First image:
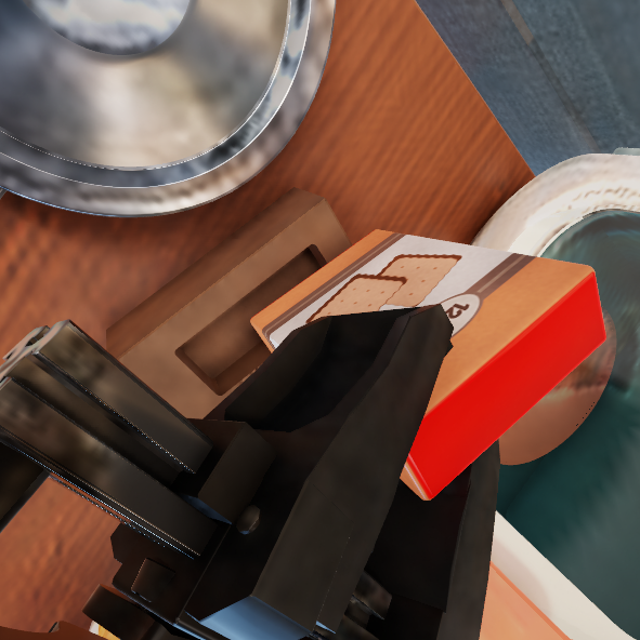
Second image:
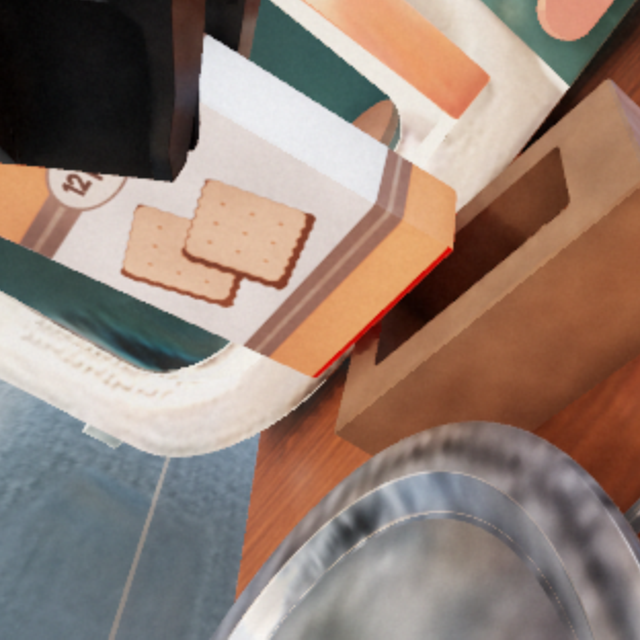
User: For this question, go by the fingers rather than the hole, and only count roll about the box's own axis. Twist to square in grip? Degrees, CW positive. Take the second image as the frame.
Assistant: -6°
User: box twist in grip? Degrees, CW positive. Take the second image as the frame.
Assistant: +6°
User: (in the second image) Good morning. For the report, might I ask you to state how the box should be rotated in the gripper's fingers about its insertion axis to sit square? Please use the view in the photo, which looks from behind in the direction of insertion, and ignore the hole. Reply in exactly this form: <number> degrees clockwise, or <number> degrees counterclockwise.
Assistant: 6 degrees counterclockwise
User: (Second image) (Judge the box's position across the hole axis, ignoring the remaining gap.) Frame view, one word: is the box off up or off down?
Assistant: down
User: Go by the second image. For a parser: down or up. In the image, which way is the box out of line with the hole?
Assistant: down
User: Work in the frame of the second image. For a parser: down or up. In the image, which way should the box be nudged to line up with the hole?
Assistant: up
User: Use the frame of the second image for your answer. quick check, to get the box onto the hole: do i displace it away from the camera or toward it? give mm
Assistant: toward the camera, 13.8 mm
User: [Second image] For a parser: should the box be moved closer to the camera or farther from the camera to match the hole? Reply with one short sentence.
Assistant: It should be moved closer to the camera.
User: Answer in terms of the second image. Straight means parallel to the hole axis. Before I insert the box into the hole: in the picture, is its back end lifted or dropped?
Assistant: Dropped
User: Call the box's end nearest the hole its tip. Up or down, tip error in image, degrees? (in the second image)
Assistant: Up 6°
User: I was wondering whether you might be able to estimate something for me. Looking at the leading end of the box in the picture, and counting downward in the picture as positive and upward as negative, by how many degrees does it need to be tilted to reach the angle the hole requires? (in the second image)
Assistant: +6°
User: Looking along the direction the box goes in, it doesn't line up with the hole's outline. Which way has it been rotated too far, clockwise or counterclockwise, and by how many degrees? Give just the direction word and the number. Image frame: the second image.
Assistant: clockwise 5
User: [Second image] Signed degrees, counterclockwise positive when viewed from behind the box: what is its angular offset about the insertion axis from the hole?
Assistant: -5
